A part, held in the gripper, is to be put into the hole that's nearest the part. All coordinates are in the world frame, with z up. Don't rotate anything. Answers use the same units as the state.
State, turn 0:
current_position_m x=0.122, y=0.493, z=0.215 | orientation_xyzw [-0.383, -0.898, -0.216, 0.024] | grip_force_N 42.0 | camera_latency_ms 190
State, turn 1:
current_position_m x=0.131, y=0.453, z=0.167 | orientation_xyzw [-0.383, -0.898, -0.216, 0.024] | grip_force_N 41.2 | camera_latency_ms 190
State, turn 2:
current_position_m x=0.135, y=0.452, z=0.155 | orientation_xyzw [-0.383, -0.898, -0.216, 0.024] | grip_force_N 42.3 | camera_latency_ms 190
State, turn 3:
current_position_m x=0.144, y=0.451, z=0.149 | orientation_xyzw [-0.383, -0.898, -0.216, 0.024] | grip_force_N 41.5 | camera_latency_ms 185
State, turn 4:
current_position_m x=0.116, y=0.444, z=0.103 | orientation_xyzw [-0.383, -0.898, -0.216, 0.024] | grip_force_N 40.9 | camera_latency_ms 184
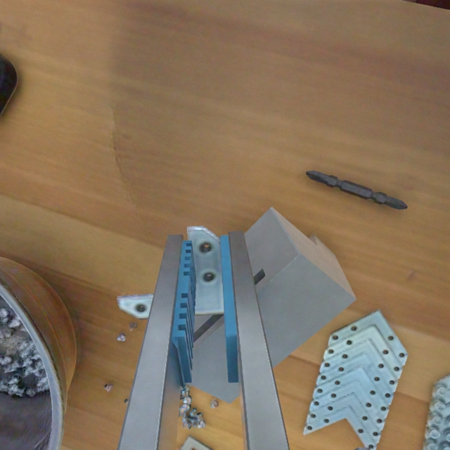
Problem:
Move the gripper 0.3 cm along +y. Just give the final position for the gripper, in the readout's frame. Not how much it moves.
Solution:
x=0.116, y=0.447, z=0.103

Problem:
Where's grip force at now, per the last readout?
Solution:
40.9 N
